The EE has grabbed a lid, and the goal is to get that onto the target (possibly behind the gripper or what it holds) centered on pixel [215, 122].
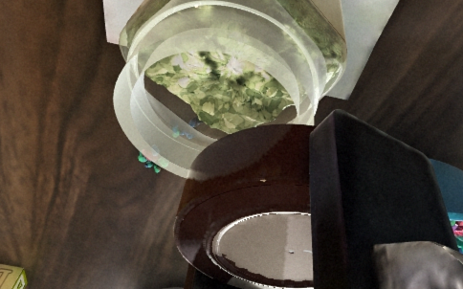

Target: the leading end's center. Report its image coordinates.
(293, 197)
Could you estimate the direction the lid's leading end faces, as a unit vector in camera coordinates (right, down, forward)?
[0.04, -0.69, 0.73]
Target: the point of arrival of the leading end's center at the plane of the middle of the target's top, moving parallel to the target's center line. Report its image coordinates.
(294, 184)
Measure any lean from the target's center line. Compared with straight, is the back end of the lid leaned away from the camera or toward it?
Away from the camera
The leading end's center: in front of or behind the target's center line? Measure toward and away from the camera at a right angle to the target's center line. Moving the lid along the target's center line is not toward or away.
behind
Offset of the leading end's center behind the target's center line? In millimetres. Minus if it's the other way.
+14.9
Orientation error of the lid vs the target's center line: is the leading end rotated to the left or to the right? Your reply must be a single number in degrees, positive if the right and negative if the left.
-0.1
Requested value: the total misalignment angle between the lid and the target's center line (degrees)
3.3
